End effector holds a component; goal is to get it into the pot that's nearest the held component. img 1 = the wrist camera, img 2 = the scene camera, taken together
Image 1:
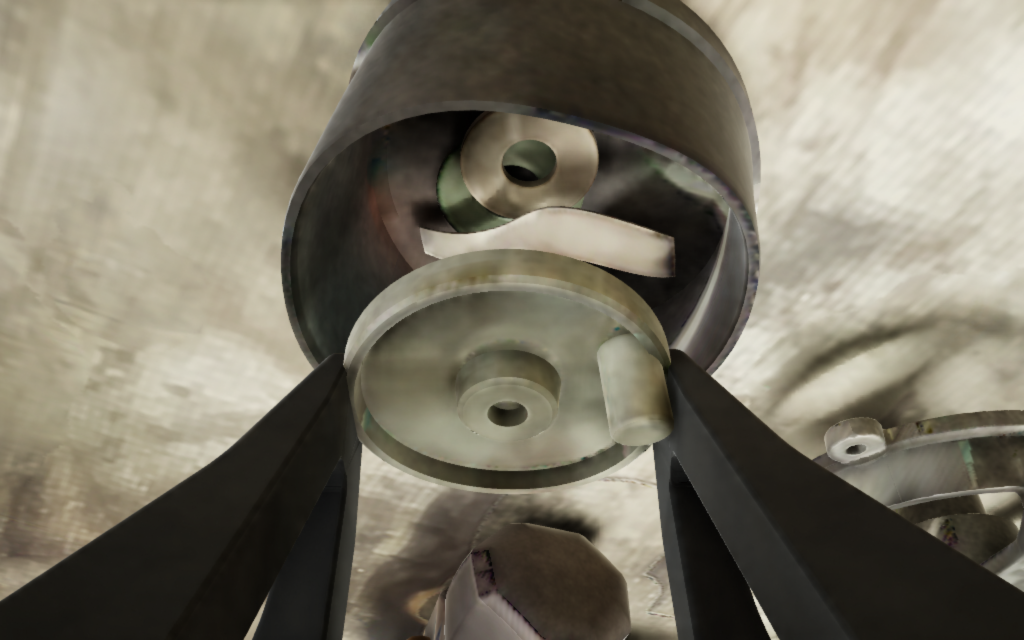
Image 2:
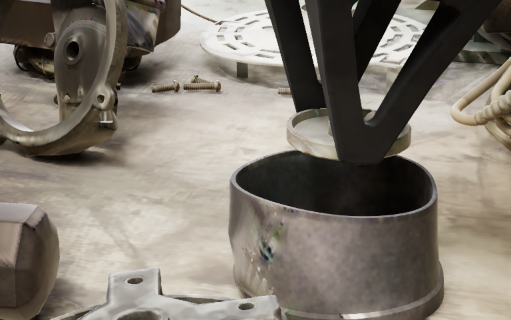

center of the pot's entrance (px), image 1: (509, 316)
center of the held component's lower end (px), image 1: (506, 369)
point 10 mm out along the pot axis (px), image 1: (509, 364)
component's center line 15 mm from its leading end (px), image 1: (505, 458)
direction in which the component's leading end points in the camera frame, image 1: [0.01, -0.70, 0.72]
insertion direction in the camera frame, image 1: [-0.01, -0.68, 0.74]
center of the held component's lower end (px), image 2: (346, 141)
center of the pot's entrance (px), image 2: (336, 179)
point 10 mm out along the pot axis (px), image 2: (338, 152)
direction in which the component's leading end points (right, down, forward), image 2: [-0.01, 0.94, 0.33]
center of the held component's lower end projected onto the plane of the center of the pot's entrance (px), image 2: (344, 178)
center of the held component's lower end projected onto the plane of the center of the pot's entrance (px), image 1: (506, 302)
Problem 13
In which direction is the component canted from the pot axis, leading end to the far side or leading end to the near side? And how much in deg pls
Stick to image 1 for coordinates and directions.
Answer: near side, 1.7°
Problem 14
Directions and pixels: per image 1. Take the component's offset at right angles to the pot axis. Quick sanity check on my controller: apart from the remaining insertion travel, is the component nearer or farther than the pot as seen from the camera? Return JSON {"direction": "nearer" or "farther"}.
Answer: {"direction": "nearer"}
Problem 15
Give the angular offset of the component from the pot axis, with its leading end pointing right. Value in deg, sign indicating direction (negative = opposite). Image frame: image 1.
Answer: 1.0
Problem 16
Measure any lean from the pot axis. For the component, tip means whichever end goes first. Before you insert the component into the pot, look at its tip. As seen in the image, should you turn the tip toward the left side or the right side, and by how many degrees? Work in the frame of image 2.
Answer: The left side, 1.9 degrees
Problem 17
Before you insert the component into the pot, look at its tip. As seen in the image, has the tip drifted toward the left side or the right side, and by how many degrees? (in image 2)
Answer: The right side, 1.9 degrees
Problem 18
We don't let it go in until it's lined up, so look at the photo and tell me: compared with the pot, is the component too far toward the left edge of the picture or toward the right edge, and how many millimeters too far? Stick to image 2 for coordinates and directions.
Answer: Toward the right edge, 2.6 mm
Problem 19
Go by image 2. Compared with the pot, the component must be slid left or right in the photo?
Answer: Left
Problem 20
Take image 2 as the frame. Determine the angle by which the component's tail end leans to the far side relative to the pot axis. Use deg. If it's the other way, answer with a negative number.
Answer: 0.4
